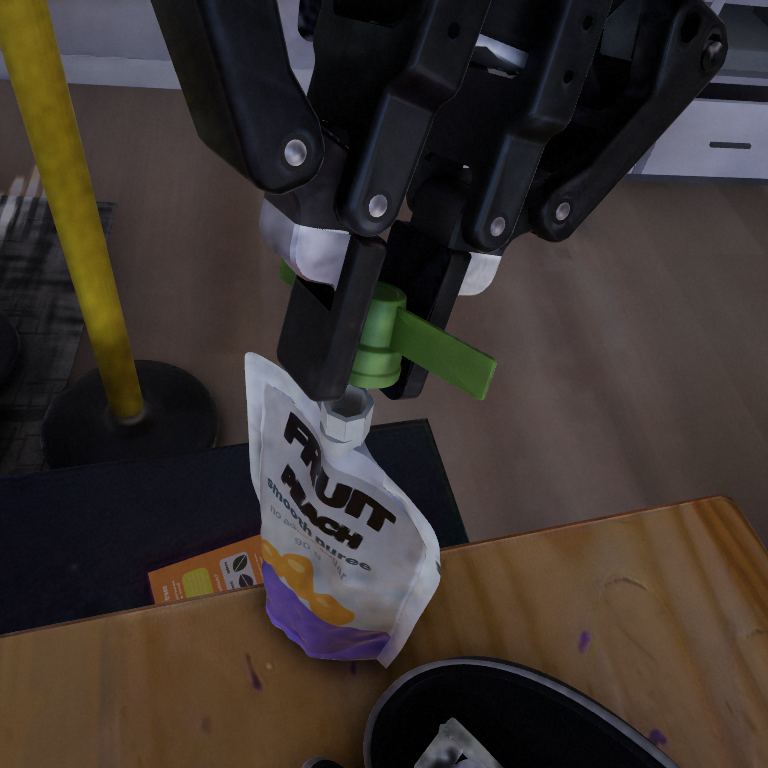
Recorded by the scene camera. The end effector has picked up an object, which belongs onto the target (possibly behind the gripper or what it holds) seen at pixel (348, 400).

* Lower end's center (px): (360,370)
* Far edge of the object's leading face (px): (361,353)
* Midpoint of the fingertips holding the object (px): (348,379)
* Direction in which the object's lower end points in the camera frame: [-0.21, 0.87, 0.45]
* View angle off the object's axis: 64.1°
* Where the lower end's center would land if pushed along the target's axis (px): (356,394)
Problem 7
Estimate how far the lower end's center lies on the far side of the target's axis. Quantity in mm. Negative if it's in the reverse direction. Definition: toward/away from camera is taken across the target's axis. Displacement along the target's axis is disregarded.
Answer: 2
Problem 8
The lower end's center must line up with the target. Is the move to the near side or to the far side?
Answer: Near side
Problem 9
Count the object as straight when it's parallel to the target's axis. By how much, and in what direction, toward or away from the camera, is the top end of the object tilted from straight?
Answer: 24.5° away from the camera
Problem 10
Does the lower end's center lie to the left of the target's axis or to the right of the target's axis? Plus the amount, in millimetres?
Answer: 2 mm right
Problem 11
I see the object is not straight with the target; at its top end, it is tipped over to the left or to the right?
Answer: It is tipped to the right.
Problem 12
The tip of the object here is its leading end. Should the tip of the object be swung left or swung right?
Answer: It should be swung right.
